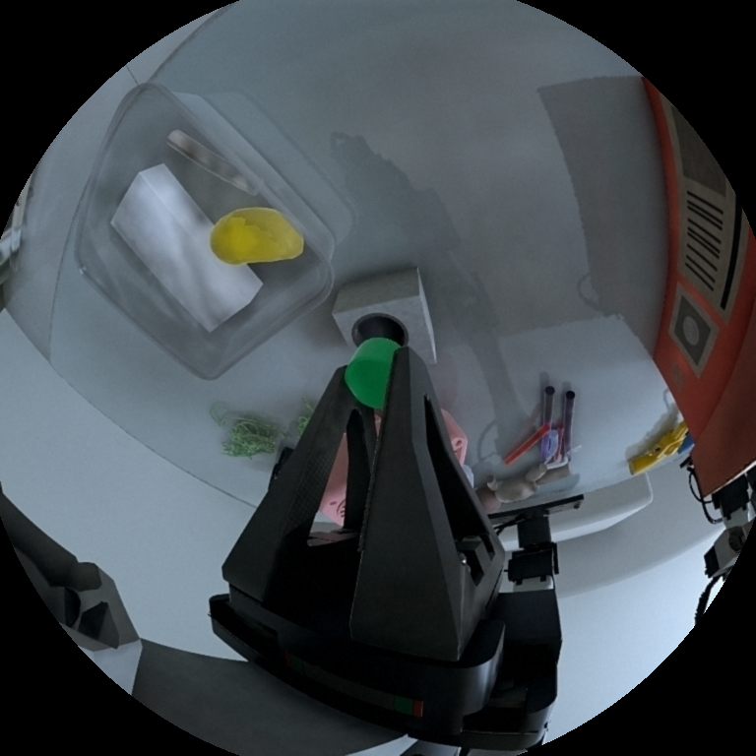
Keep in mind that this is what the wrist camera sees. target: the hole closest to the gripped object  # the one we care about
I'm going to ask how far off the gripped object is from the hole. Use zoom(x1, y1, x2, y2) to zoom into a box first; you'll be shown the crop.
zoom(270, 210, 490, 430)
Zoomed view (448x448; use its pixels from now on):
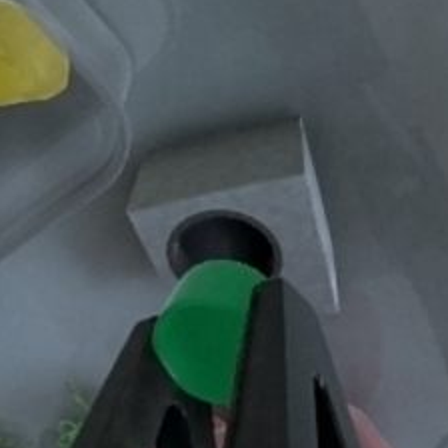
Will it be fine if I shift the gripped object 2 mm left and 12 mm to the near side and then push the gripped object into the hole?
No. That move goes the wrong way. Tilt the gripped object's back end 12° right and 10° to the far side, pivoting on its leading end. Move the gripped object 2 mm left and 12 mm to the far side. Then push it straight in.
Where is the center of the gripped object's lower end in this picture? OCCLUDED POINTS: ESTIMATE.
[230, 313]
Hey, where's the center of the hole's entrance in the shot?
[224, 258]
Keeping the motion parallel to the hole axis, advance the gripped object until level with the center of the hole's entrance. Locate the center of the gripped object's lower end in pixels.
[238, 218]
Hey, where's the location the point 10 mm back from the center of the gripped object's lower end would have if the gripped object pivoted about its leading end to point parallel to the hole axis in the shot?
[227, 357]
